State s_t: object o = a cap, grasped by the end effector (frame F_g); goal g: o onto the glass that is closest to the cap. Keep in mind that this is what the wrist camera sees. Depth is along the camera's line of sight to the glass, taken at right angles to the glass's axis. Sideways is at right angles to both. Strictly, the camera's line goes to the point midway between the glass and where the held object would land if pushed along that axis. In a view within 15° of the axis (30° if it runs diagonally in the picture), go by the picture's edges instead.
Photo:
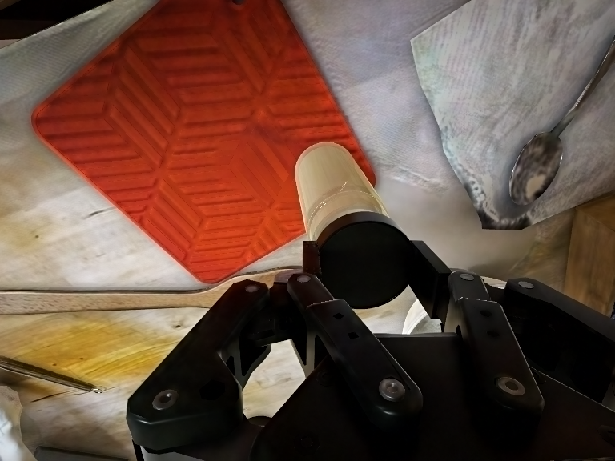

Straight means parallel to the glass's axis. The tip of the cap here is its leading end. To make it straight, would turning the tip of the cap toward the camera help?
Yes

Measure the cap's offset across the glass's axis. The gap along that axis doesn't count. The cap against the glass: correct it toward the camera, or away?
toward the camera

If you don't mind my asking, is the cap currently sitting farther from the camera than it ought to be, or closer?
farther
